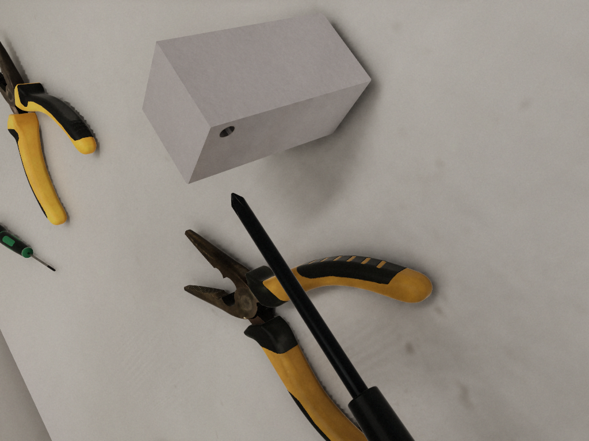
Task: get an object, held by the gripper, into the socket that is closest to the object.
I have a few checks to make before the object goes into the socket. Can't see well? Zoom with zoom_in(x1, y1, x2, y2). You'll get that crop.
zoom_in(140, 70, 330, 260)
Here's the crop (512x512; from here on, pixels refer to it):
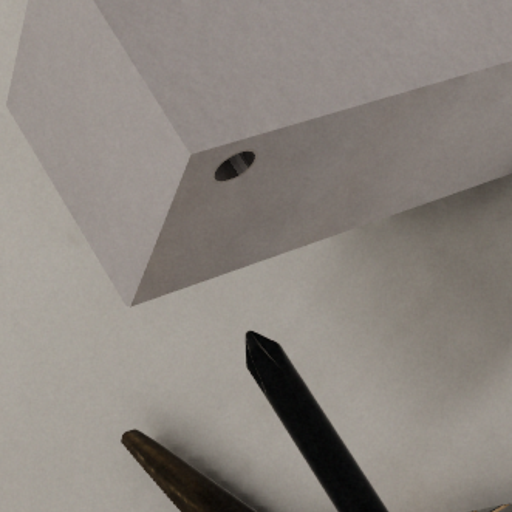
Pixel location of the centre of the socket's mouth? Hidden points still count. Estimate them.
(234, 166)
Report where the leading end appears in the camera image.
(248, 333)
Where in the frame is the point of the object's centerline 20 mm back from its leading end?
(331, 463)
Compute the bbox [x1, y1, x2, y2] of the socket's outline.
[214, 151, 254, 181]
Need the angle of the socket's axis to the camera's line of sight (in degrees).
65 degrees
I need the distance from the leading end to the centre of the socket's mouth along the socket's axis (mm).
17 mm
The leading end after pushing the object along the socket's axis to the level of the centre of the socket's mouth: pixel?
(175, 214)
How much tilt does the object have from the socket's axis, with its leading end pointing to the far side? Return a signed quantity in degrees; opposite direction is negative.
15
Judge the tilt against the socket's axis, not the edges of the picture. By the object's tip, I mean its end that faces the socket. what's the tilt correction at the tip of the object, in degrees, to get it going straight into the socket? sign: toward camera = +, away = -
+15°
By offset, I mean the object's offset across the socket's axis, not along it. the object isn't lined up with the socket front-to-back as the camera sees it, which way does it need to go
forward, toward the camera
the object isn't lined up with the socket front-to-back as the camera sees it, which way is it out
back, away from the camera
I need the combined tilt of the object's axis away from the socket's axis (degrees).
15 degrees
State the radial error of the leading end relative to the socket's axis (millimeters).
9 mm
